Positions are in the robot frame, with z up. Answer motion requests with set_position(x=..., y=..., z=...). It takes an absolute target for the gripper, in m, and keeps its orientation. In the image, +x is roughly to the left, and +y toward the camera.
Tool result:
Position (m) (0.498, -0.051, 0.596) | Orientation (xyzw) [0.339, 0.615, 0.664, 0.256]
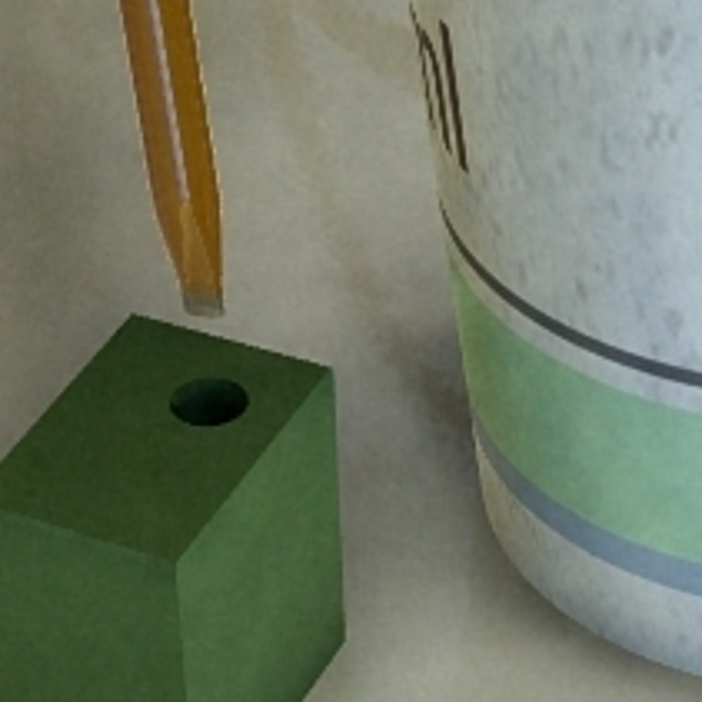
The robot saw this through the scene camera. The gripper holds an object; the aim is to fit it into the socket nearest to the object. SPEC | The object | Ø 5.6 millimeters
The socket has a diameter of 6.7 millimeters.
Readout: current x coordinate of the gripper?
0.498

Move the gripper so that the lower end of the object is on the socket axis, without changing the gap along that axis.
set_position(x=0.498, y=-0.052, z=0.596)

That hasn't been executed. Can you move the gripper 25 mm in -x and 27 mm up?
set_position(x=0.473, y=-0.051, z=0.623)
